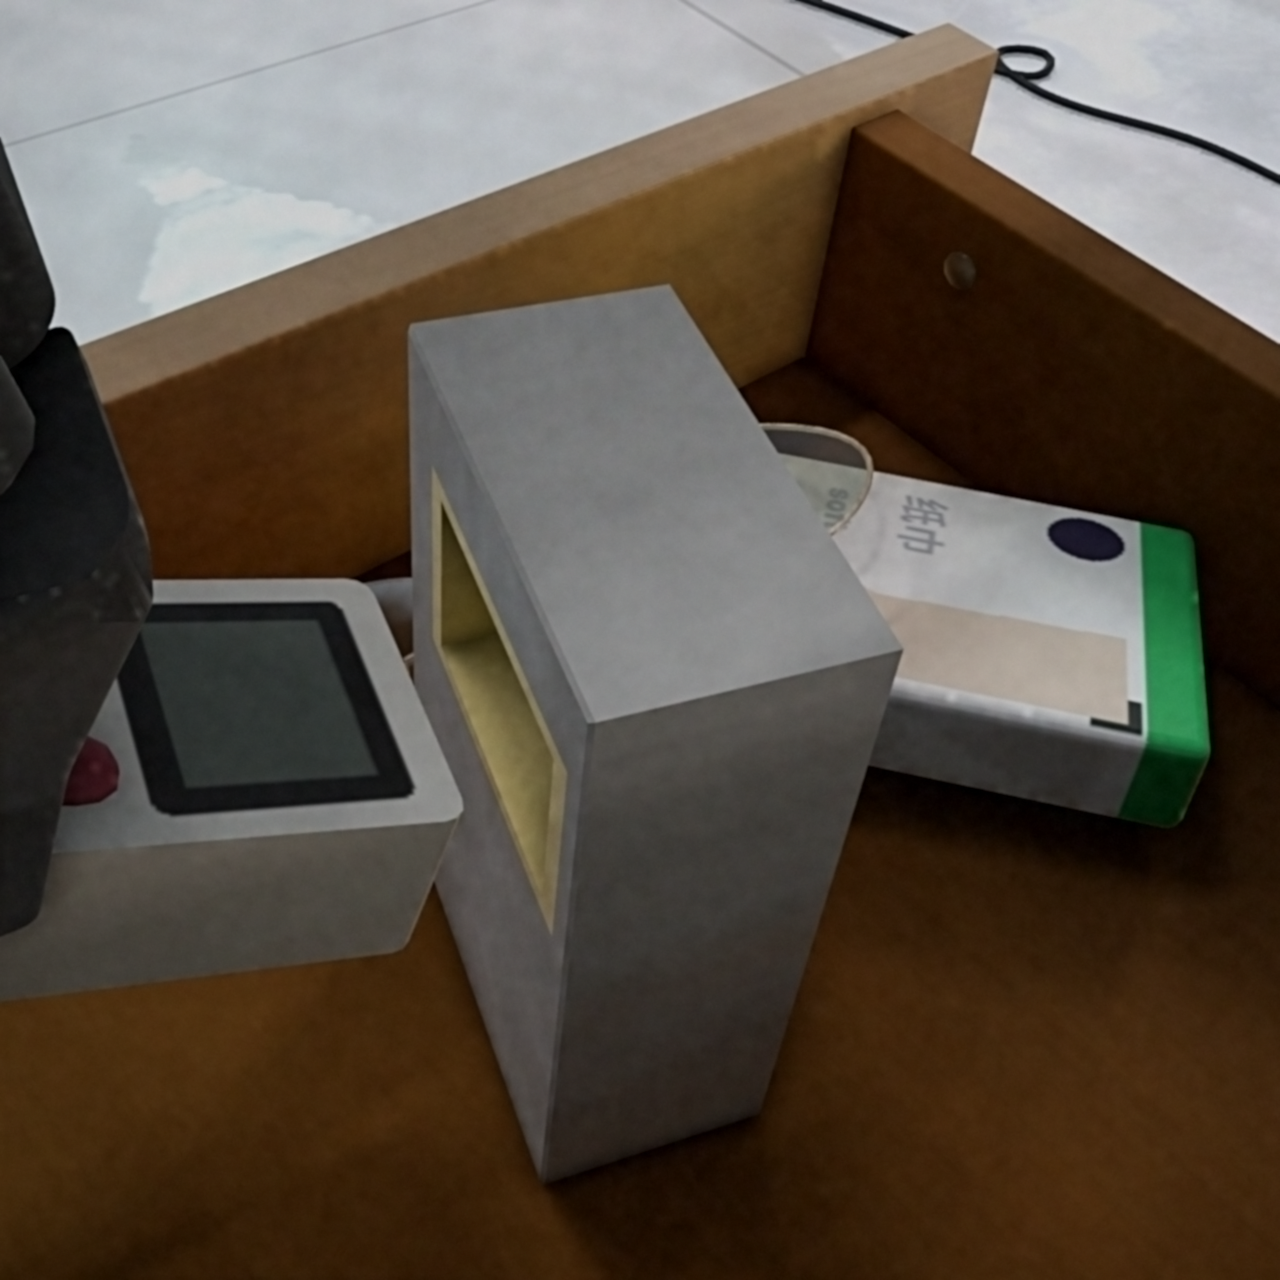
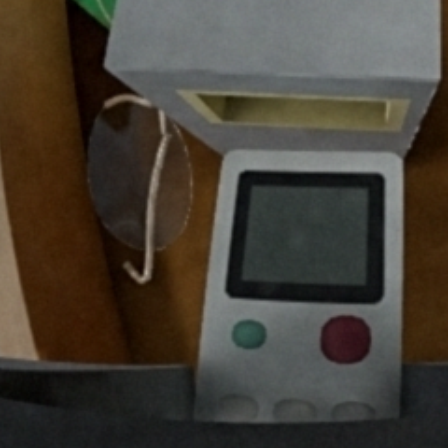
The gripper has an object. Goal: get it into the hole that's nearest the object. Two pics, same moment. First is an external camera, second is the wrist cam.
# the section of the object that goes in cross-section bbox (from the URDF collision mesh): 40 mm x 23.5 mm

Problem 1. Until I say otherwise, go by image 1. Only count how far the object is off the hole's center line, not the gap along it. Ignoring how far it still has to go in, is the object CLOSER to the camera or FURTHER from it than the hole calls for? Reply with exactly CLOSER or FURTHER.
CLOSER
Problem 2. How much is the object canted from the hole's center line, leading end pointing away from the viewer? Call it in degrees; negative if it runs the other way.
14
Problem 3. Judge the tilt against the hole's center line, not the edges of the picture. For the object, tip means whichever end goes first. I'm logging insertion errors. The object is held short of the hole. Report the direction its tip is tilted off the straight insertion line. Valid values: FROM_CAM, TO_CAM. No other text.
FROM_CAM
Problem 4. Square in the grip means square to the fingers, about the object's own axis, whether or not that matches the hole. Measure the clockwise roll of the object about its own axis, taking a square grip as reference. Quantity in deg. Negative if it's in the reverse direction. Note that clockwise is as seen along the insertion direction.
-7
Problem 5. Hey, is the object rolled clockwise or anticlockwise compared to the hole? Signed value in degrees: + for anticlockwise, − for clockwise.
1
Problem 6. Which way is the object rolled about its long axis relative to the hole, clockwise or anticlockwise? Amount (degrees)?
Anticlockwise, 1 degree
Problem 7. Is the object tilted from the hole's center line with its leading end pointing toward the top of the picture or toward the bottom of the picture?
Down
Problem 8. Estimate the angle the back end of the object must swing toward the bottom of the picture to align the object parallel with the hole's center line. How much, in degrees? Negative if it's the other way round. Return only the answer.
9
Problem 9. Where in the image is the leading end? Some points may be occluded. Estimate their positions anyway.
(391, 759)
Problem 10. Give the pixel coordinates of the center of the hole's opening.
(490, 696)
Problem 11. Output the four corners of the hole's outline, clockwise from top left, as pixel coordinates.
(441, 500), (553, 759), (542, 898), (441, 645)
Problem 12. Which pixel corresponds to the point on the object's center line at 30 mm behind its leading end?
(141, 775)
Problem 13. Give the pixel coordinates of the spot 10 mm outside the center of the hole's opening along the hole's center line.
(414, 713)
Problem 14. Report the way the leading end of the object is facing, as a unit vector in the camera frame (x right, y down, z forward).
[0.86, -0.02, 0.52]
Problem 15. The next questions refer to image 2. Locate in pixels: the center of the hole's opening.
(297, 113)
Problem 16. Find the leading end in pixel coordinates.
(316, 173)
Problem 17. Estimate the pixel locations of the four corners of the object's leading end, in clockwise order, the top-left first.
(226, 149), (400, 152), (396, 193), (246, 189)
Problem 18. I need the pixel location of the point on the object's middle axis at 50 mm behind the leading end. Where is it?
(303, 385)
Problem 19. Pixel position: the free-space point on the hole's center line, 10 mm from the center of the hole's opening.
(294, 153)
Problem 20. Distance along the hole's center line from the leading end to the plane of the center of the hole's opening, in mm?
14.5 mm
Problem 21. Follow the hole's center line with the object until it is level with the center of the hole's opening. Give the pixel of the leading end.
(319, 114)
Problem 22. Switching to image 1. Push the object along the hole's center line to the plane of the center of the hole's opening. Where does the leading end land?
(504, 732)
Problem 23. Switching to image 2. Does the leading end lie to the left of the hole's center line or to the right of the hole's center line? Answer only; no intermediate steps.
Right
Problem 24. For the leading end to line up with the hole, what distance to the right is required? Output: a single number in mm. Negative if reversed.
-5.6
